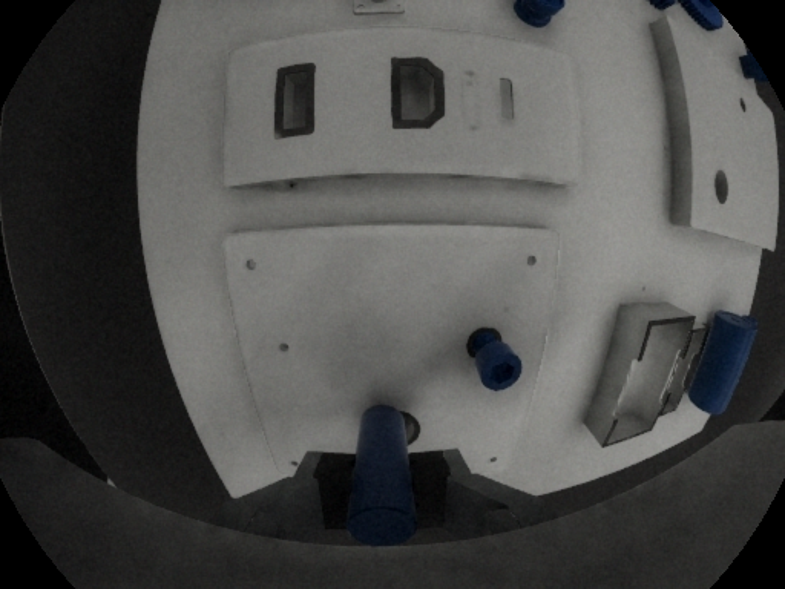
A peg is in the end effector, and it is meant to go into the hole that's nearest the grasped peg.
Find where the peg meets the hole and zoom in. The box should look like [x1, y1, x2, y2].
[230, 320, 480, 570]
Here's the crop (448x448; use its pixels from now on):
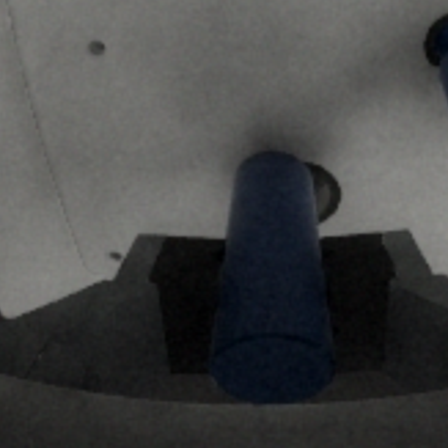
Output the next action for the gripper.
Swing the peg's tail end 11° away from the viewer, pivoting on its leading end. Shift the peg 4.0 mm to the right and 8.2 mm away from the viewer. Then push it straight in.
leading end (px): (272, 183)
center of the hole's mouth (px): (291, 198)
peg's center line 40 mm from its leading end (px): (272, 323)
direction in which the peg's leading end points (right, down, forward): [-0.03, -0.12, 0.99]
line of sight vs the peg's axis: 32°
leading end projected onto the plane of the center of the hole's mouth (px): (272, 170)
